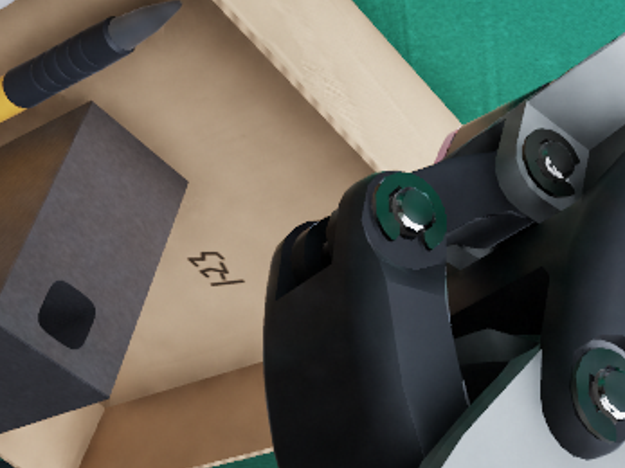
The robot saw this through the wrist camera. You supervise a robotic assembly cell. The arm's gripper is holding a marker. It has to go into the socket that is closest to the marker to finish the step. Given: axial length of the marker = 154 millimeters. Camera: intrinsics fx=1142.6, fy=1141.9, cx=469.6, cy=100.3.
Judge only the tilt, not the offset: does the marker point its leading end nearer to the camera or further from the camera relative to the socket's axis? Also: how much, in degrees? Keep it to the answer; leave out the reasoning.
further, 27 deg
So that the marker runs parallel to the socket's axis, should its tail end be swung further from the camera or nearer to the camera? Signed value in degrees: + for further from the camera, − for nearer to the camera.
+27
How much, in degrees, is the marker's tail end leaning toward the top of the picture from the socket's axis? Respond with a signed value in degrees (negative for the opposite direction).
0
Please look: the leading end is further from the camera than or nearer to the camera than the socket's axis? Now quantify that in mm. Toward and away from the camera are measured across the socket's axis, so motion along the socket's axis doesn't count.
further, 0.8 mm
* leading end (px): (460, 165)
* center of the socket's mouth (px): (67, 314)
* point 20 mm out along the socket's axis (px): (119, 294)
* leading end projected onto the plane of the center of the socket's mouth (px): (70, 315)
